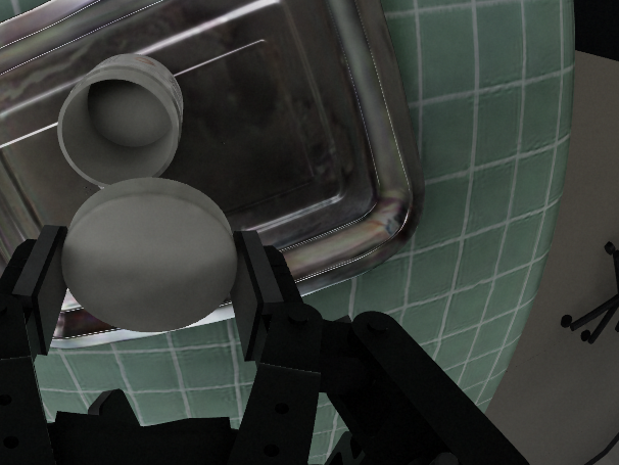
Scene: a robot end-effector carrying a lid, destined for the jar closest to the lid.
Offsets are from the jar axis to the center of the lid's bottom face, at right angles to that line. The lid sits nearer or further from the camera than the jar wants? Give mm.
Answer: Further, 22 mm.
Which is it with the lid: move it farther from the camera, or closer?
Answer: Move it closer to the camera, 22 mm.
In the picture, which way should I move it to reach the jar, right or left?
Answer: left
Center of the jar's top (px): (116, 134)
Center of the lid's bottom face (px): (149, 251)
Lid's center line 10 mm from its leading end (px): (149, 269)
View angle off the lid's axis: 35 degrees
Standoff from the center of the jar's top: 35 mm
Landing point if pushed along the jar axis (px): (157, 200)
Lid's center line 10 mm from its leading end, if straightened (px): (146, 269)
